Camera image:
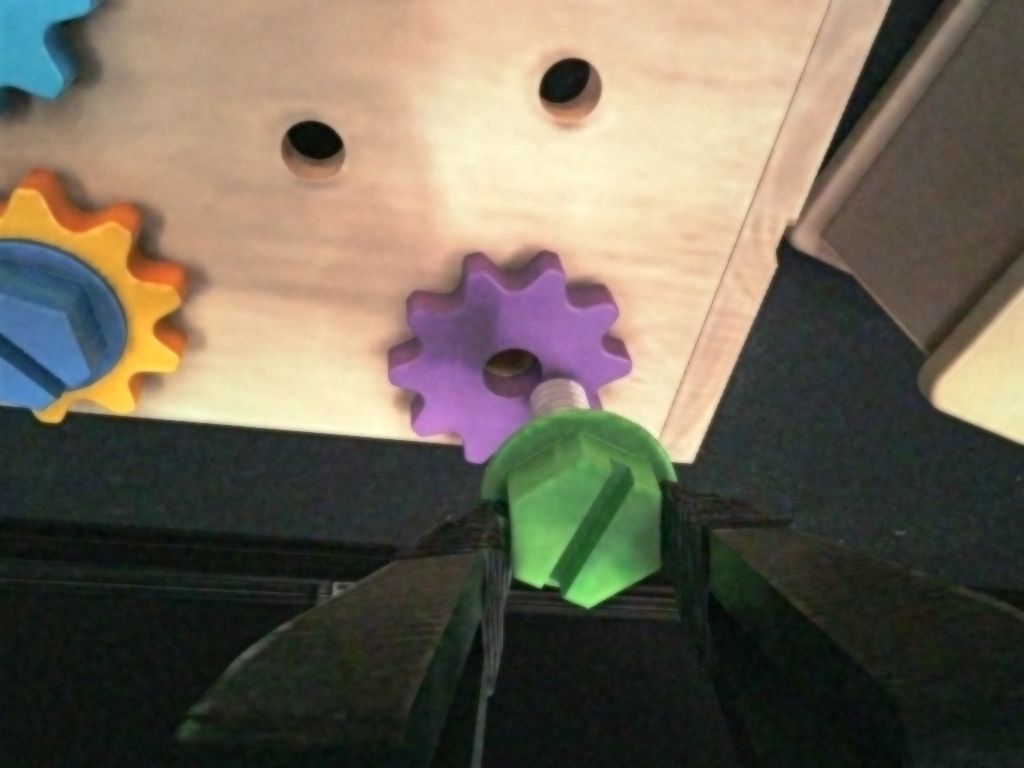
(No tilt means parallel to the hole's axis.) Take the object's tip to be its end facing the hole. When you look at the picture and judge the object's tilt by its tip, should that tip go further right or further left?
The tip should go further left.
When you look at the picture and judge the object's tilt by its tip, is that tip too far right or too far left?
The tip is too far right.
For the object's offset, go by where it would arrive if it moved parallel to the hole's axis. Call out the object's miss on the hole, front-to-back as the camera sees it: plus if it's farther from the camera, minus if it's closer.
+8.1 mm
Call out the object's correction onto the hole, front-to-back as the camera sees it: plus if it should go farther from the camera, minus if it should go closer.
-8.1 mm
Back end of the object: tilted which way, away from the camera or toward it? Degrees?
Toward the camera, 16°
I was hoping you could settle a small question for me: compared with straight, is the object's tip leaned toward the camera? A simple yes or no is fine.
No
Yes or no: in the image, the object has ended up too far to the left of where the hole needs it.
No
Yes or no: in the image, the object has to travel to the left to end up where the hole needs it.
Yes
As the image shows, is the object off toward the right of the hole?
Yes
